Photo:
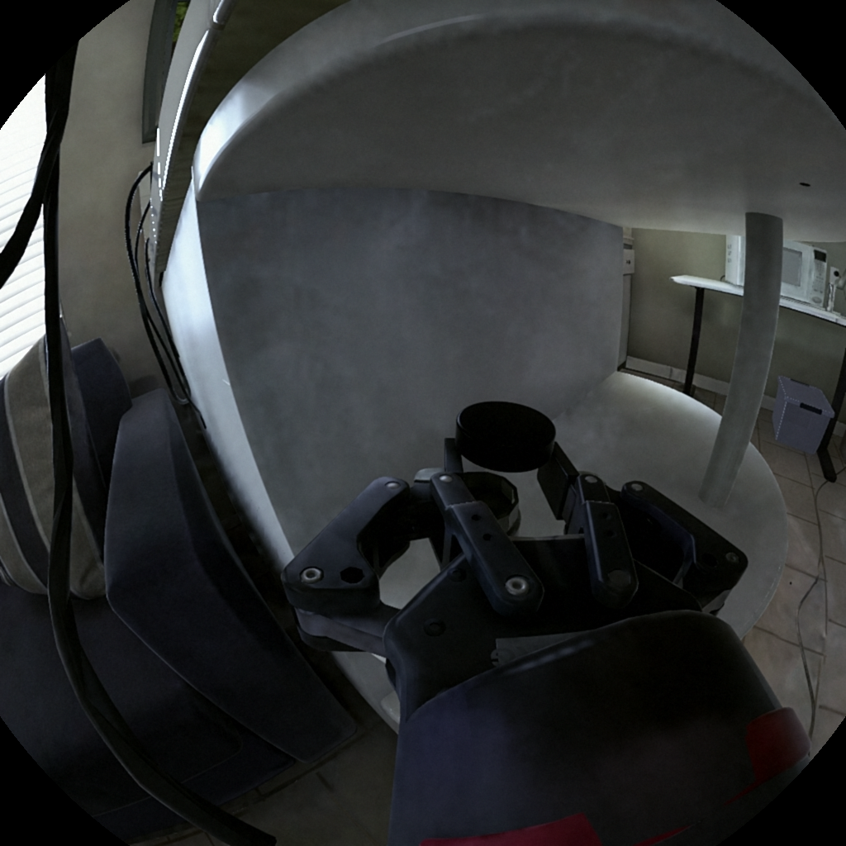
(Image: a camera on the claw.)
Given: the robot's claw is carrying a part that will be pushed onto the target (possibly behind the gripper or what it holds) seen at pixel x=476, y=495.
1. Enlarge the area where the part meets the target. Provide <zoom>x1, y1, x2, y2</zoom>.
<zoom>400, 390, 610, 600</zoom>
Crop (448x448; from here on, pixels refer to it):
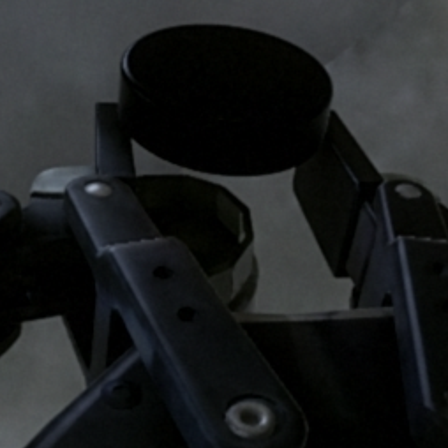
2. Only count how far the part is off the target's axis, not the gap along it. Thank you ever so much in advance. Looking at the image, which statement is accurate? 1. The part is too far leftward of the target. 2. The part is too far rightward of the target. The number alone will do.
2
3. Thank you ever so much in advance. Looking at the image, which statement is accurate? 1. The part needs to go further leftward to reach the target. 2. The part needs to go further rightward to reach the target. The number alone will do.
1
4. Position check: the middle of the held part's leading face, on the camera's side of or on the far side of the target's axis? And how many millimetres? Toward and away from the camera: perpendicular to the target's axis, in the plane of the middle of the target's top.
Far side, 12.8 mm
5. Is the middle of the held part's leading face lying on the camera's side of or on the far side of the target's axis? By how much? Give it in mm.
Far side, 12.8 mm
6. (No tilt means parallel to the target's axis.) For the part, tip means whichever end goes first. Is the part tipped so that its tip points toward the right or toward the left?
Its tip points toward the left.
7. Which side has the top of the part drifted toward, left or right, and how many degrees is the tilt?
Right, 6°
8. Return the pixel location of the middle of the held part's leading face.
(221, 116)
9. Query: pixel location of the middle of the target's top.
(164, 225)
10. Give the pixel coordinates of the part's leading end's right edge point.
(323, 125)
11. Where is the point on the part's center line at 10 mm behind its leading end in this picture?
(227, 75)
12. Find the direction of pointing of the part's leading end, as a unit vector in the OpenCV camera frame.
[-0.02, 0.88, 0.47]
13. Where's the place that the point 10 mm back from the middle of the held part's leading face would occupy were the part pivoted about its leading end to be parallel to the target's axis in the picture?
(222, 75)
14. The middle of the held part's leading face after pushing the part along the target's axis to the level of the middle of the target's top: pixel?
(219, 190)
